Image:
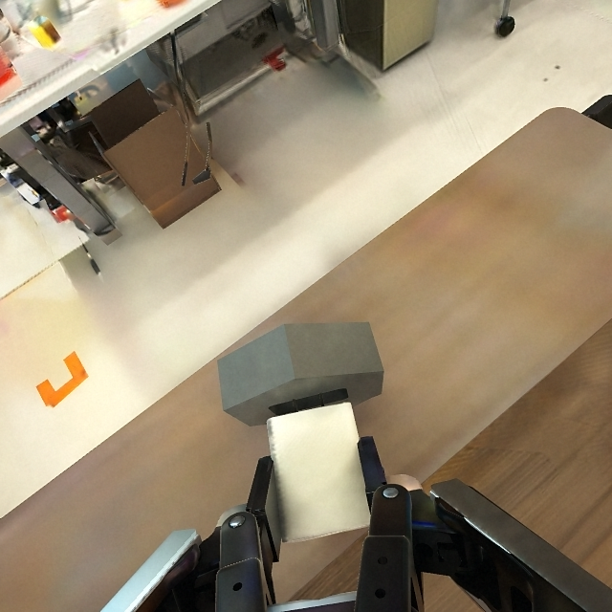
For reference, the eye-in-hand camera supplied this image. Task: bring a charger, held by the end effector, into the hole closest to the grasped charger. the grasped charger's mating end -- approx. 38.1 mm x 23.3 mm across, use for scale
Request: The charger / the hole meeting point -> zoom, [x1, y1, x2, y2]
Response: [150, 320, 410, 580]
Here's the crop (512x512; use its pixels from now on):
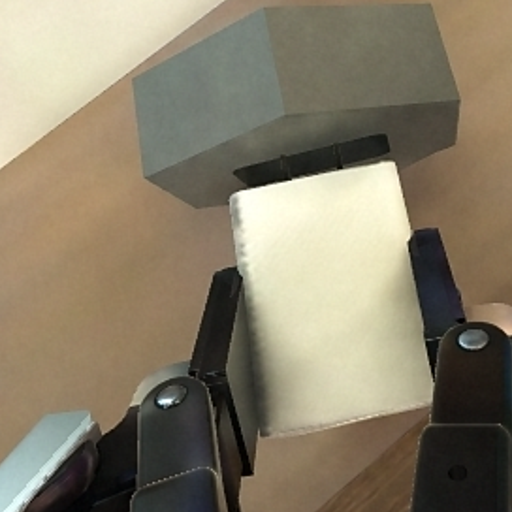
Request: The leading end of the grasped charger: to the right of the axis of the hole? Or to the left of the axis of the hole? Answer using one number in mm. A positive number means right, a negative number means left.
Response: -1
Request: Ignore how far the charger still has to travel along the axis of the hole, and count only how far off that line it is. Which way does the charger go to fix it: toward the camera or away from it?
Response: Away from the camera, 12 mm.
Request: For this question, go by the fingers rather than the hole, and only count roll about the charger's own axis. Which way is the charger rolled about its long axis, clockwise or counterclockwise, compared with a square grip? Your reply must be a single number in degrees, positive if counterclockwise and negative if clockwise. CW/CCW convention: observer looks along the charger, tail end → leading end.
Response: -2
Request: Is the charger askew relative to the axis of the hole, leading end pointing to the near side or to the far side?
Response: far side
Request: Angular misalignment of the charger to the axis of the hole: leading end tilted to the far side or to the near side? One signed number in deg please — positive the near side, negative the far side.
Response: -4
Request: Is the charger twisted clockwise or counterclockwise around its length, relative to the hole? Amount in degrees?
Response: clockwise, 2°
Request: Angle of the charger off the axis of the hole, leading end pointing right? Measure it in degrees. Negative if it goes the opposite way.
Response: 1
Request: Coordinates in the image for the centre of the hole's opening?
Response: (314, 161)
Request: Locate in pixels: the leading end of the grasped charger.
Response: (309, 151)
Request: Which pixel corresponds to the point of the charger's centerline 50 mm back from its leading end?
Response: (353, 383)
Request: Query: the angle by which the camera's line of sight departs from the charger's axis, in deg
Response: 72°
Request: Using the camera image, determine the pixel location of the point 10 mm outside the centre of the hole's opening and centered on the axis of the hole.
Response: (322, 201)
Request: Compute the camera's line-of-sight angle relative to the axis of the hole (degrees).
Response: 77°
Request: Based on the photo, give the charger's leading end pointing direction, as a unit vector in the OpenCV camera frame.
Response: [-0.18, -0.84, 0.51]
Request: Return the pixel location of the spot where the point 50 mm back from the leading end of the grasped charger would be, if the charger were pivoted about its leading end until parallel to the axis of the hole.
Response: (359, 382)
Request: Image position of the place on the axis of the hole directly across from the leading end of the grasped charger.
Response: (314, 163)
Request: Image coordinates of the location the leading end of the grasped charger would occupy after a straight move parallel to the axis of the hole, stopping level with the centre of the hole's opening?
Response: (309, 150)
